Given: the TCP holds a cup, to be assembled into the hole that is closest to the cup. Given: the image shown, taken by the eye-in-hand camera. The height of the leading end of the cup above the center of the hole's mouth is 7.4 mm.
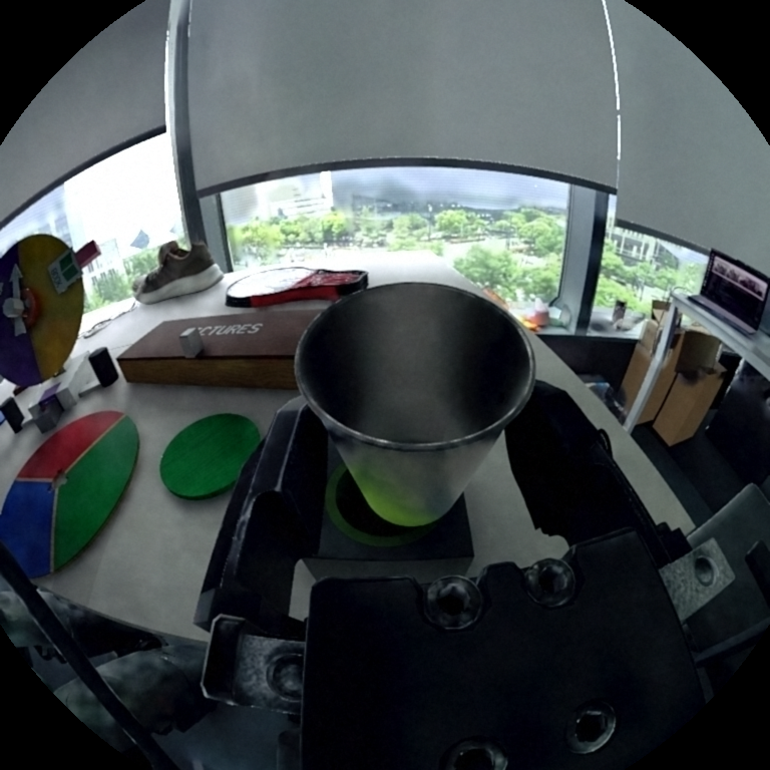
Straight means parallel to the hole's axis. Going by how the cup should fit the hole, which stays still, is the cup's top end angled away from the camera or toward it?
The top end is angled 13.1 degrees toward the camera.
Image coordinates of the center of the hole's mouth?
(386,491)
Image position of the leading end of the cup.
(411,480)
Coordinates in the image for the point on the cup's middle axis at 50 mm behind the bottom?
(413,417)
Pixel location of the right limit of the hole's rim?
(438,489)
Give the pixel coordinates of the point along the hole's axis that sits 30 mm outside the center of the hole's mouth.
(383,448)
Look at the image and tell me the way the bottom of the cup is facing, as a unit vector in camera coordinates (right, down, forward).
[0.05, 0.66, 0.75]
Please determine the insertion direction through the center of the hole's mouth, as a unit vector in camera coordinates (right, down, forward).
[0.04, 0.82, 0.58]
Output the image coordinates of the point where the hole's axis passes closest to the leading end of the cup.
(386,481)
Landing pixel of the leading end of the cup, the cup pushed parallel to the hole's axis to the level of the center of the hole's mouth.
(411,490)
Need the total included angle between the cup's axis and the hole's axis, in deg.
13.1°
